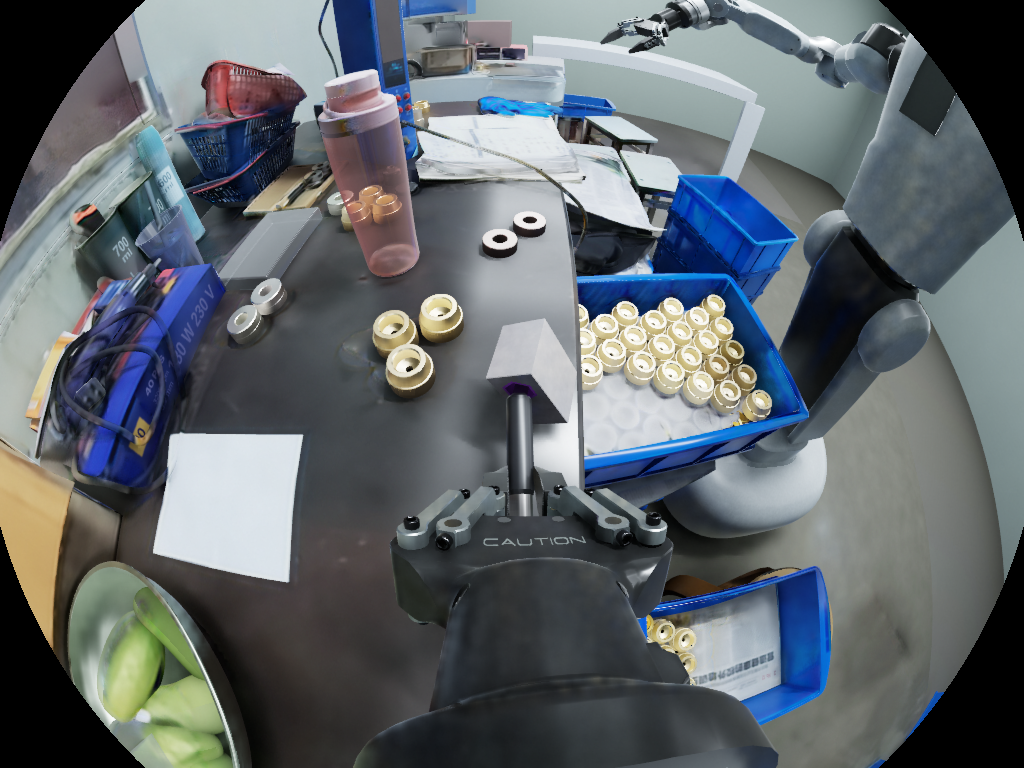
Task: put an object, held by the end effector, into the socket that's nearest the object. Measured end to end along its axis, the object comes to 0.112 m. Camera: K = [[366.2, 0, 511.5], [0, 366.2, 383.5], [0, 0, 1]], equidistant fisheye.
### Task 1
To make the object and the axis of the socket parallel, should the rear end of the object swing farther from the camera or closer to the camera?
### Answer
closer

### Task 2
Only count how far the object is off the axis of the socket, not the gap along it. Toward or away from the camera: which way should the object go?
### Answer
Toward the camera
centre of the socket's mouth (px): [519, 391]
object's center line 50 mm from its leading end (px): [520, 470]
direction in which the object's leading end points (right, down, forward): [-0.01, -0.90, 0.44]
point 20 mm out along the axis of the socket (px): [512, 417]
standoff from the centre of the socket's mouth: 3 mm
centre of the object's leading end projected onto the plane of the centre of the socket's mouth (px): [519, 393]
